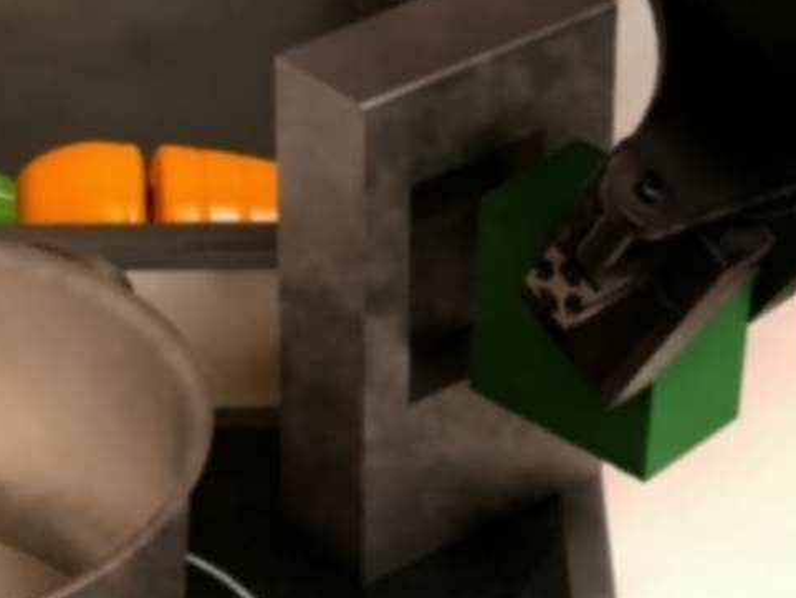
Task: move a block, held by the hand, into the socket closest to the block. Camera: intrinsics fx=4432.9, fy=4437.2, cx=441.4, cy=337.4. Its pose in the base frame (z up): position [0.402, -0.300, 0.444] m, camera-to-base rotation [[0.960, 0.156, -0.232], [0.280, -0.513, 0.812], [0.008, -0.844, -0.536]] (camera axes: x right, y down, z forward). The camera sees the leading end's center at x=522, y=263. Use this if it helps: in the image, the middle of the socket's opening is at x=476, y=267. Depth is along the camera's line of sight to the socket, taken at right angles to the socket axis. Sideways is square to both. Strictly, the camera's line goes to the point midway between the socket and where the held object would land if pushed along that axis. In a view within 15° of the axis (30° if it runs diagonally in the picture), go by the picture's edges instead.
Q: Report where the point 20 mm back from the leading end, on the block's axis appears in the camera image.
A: x=616, y=311

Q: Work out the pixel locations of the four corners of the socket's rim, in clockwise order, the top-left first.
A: x=409, y=186, x=544, y=128, x=539, y=344, x=408, y=405

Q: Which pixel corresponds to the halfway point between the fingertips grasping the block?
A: x=640, y=323

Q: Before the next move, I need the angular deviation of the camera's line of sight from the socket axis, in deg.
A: 50.4

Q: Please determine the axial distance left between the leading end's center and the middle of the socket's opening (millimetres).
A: 4

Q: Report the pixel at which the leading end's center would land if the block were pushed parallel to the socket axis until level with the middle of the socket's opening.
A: x=507, y=254

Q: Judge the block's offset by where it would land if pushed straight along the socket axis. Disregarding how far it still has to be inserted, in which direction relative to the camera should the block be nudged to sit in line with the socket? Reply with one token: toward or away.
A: toward

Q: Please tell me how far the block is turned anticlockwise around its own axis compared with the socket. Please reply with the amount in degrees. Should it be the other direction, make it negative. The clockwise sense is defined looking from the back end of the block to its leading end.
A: +0.3

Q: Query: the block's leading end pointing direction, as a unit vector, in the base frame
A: [-0.91, 0.41, 0.06]

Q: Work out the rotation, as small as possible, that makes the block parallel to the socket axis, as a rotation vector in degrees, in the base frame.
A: [-2, -3, -9]

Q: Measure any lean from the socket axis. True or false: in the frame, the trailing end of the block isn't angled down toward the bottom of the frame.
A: True

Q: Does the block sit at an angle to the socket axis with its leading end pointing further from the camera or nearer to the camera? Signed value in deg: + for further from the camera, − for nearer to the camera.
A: -8.7

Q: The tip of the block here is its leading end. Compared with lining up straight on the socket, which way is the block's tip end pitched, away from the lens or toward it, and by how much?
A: Toward the lens, 8.7°
